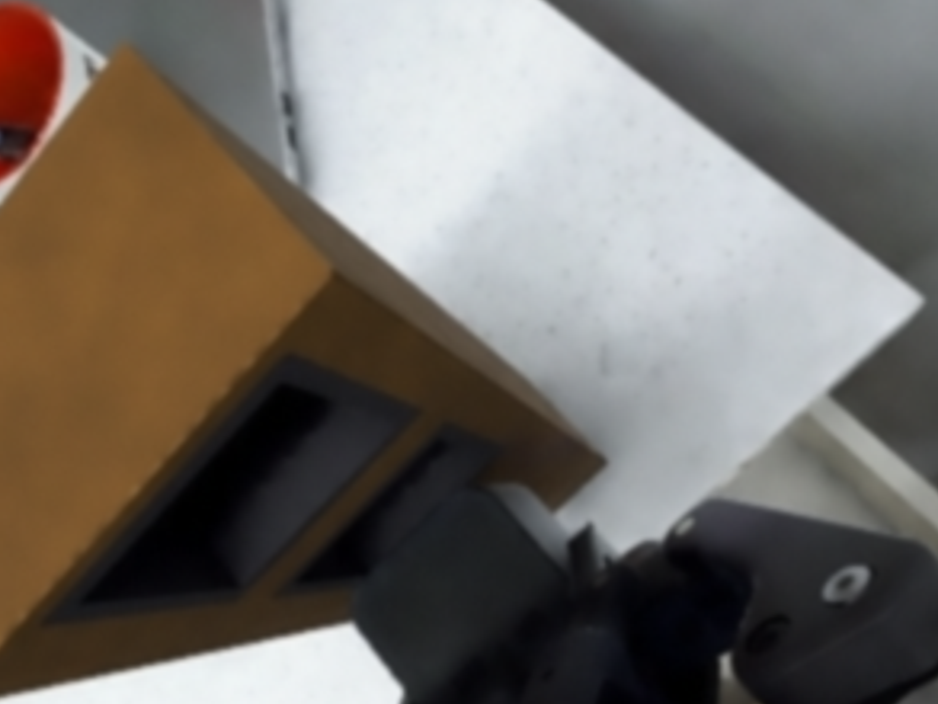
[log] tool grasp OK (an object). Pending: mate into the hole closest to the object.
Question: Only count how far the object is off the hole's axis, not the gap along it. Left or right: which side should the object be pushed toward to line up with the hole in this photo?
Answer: left
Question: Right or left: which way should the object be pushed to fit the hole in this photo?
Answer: It should be pushed to the left.
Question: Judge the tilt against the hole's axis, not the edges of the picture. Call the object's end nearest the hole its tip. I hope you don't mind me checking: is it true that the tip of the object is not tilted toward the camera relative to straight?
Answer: No
